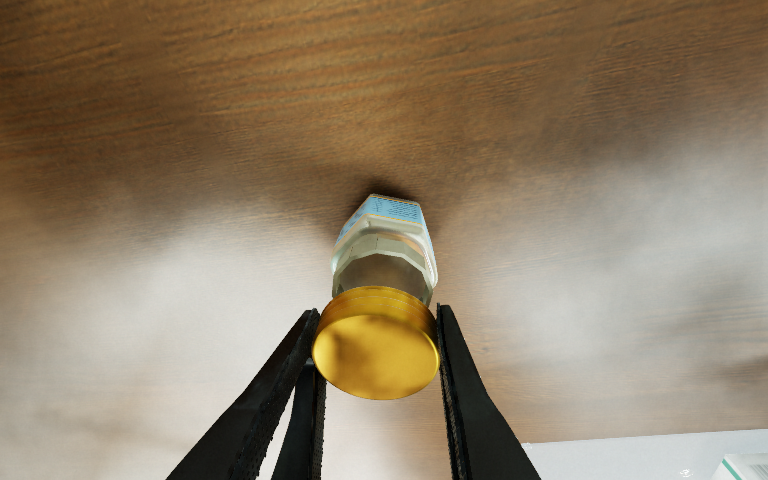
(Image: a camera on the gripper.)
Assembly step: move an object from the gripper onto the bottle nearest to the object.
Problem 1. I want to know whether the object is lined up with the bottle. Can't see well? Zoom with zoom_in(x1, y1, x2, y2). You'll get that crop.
zoom_in(250, 170, 490, 410)
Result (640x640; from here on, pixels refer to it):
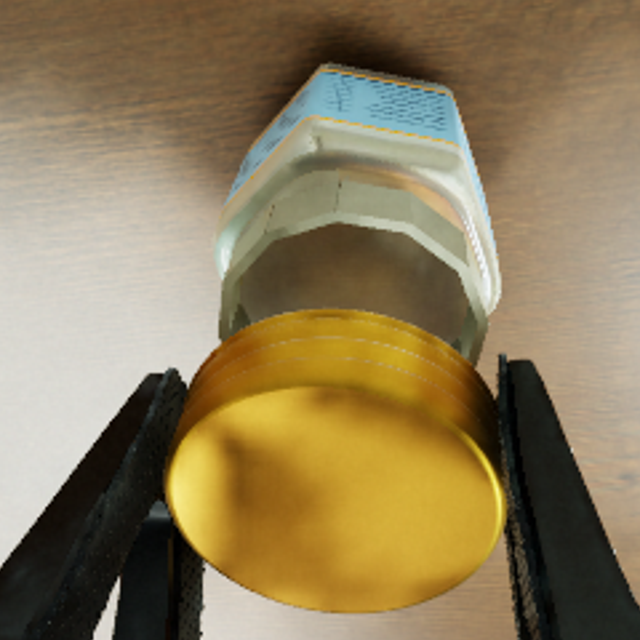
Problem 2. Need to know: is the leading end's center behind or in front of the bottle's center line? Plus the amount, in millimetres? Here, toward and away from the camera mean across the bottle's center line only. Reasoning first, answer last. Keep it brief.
Leading end at (341, 435), bottle at (351, 330)
Gap along the axis ≈ 6.9 mm
Pushed straight on, it lands at (345, 397)
Its miss has a component of 67.6 px away from the viewer
Scale that way ≈ 5.81 px/mm
Offset = 67.6 / 5.81 = 11.6 mm
=> 11.6 mm behind
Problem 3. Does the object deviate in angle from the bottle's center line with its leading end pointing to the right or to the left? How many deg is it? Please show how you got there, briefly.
Leading end at (341, 435)
10 mm back along its center line: (333, 500)
If it were straight, that would be at (335, 500)
The difference has a component of 2.1 px to the left
At about 8.56 px/mm, that's 2.1 / 8.56 = 0.2 mm
Its rear end leans asin(0.2 / 10) = 1° that way, so its leading end points to the right
=> 1 deg right
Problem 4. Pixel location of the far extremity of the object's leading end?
(331, 540)
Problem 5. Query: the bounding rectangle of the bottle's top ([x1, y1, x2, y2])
[218, 213, 487, 429]
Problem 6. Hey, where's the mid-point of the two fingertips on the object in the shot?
(343, 392)
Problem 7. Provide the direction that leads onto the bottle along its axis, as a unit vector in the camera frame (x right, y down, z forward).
[0.05, -0.46, 0.89]
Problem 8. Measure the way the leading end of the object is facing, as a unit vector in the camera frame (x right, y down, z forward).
[0.08, -0.46, 0.88]
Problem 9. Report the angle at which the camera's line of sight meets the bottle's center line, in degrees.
39
